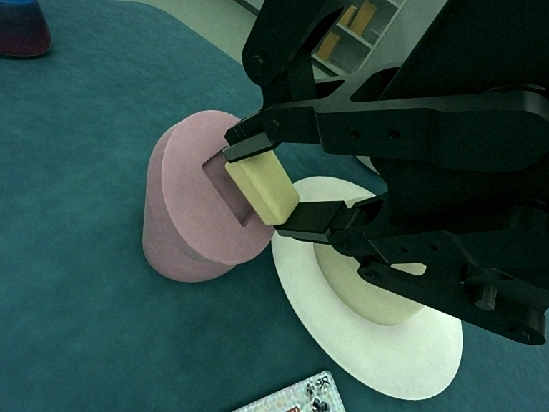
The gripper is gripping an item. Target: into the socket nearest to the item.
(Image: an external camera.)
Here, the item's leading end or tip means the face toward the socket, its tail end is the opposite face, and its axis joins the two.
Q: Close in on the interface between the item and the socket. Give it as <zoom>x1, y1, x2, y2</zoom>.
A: <zoom>150, 120, 300, 270</zoom>
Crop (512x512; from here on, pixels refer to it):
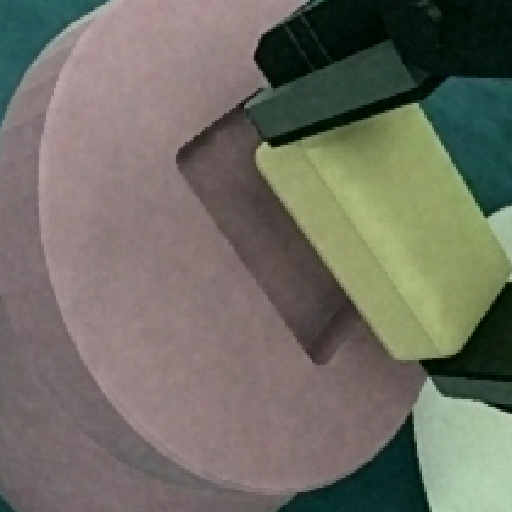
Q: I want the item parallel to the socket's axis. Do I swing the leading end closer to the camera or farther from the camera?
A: Closer
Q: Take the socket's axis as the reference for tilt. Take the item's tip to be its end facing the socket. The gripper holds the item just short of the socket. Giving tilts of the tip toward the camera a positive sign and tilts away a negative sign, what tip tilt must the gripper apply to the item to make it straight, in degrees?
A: +4.3°
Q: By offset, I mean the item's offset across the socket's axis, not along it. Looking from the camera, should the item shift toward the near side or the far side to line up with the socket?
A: Near side
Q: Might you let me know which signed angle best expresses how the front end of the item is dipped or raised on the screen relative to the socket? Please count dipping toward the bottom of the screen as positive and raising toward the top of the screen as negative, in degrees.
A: +1.7°
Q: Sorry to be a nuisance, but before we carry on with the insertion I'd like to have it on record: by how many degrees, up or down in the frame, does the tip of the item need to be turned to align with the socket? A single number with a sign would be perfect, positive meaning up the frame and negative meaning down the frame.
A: +1.7°
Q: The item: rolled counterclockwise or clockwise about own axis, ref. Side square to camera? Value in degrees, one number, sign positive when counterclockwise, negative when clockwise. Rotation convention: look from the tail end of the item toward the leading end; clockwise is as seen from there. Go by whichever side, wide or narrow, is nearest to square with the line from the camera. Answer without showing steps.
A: 25.8
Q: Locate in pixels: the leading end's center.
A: [361, 226]
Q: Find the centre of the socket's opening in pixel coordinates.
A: [294, 228]
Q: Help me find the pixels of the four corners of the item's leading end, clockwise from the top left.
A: [243, 158], [329, 81], [454, 280], [393, 368]
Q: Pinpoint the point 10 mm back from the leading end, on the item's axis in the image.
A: [404, 215]
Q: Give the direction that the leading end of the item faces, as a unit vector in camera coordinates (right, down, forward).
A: [-0.73, 0.13, 0.67]
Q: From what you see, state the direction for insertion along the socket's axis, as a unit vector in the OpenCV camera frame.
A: [-0.79, 0.11, 0.61]
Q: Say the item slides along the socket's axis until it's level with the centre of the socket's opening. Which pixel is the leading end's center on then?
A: [301, 240]
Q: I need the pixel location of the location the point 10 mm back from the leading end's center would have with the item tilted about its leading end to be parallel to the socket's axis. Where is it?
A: [407, 216]
